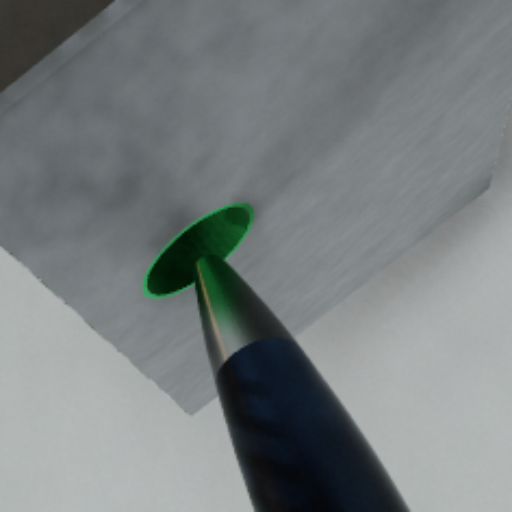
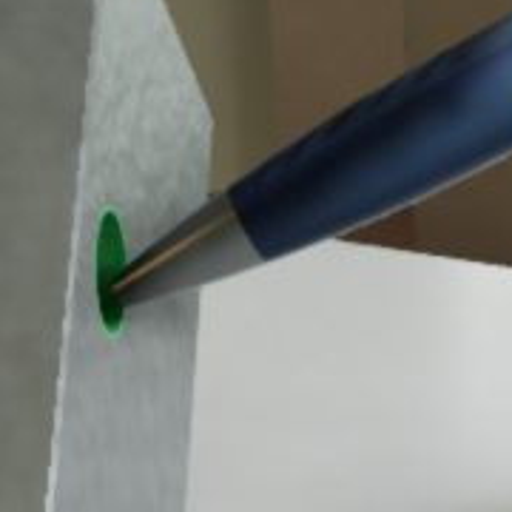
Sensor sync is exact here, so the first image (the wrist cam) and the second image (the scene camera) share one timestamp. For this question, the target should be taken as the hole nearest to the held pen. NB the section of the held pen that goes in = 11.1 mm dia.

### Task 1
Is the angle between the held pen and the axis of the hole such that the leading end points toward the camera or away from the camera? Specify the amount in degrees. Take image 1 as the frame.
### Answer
away, 25.0°

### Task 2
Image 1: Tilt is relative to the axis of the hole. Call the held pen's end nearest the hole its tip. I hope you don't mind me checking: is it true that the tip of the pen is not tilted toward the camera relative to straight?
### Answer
Yes

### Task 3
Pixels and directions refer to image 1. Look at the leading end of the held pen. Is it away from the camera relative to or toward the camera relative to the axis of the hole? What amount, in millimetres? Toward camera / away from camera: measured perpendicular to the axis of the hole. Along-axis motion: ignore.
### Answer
away, 2.3 mm

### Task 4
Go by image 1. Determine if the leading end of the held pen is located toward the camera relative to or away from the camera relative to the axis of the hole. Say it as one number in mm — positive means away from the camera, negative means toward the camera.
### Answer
2.3

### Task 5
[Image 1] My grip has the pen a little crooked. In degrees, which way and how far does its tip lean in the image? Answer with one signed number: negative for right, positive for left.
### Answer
-8.7°

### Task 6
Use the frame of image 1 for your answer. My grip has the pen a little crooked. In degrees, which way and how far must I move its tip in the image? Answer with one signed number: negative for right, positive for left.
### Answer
8.7°
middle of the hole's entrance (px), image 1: (198, 252)
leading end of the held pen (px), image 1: (208, 267)
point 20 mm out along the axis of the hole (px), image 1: (327, 415)
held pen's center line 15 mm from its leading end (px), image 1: (262, 376)
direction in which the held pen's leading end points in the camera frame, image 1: [-0.31, -0.76, 0.58]
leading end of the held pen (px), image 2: (118, 293)
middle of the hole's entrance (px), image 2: (111, 272)
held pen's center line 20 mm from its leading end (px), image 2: (299, 197)
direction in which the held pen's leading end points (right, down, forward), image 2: [-0.86, 0.46, 0.23]
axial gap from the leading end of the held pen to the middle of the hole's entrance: 0.9 mm
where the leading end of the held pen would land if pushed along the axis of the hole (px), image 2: (109, 294)
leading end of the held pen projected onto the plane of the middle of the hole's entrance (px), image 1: (203, 260)
